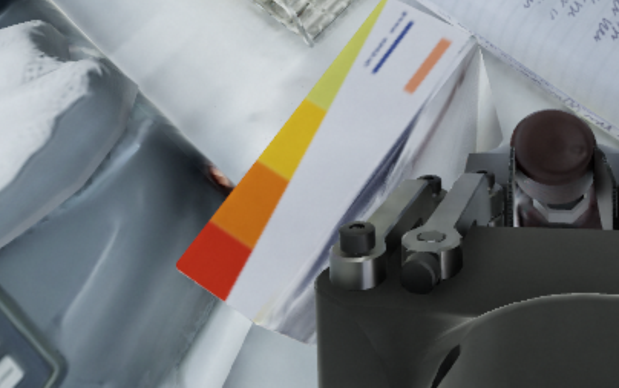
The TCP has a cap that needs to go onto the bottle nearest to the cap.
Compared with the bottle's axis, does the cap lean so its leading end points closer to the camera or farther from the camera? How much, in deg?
Closer, 7°

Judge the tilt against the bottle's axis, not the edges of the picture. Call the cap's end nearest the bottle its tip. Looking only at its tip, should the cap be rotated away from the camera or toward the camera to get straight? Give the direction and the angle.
Away from the camera, 7°

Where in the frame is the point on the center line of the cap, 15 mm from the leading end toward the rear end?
(554, 143)

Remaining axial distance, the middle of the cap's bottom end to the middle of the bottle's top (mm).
32.9 mm

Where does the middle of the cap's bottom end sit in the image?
(553, 166)

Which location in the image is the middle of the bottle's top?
(561, 185)

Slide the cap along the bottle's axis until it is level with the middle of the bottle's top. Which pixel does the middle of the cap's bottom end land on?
(553, 198)

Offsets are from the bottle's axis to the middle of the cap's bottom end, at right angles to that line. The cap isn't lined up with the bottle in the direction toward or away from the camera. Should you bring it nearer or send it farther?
Farther

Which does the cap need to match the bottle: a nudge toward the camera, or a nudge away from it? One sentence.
It needs a nudge away from the camera.

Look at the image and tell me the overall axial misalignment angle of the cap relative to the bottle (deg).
7°
